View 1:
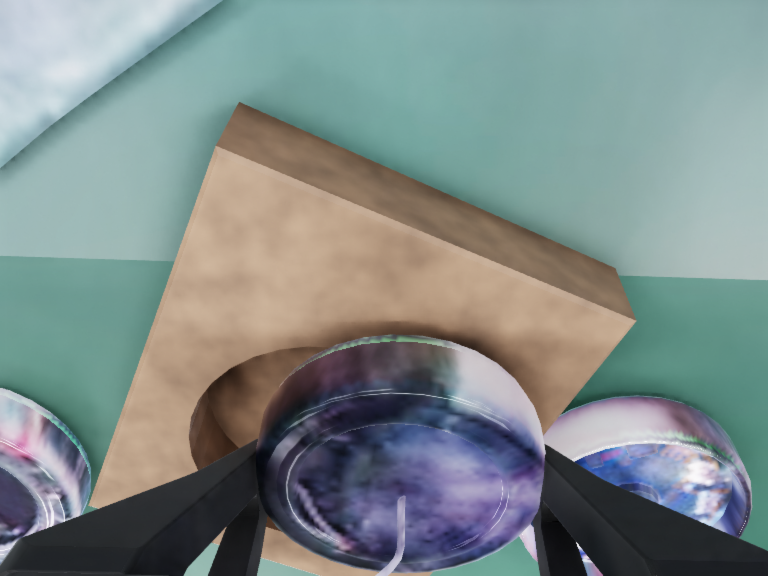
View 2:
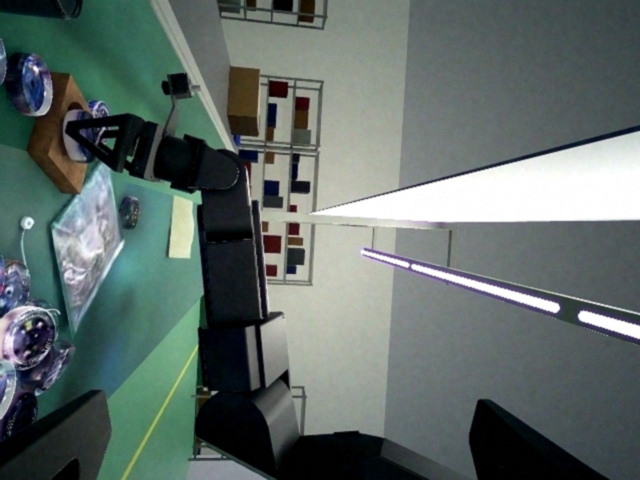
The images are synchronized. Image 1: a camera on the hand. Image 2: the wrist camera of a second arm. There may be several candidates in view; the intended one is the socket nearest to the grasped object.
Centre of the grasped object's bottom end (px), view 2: (74, 136)
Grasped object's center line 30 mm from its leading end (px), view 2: (100, 137)
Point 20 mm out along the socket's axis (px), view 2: (93, 130)
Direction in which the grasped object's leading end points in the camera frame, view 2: [-0.99, 0.01, -0.12]
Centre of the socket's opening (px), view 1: (324, 452)
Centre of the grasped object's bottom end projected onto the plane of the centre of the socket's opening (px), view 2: (70, 136)
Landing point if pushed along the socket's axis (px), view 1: (400, 417)
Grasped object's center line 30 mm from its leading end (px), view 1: (398, 546)
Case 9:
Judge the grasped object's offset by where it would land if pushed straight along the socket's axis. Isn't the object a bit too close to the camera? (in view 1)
Yes
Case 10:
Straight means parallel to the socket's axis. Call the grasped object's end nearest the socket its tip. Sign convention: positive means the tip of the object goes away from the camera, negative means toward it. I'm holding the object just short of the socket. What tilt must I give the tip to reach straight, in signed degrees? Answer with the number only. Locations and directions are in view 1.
3
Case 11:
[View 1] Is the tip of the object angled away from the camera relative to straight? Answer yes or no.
no
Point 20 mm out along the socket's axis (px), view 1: (315, 517)
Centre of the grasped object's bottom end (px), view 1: (400, 433)
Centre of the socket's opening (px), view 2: (77, 129)
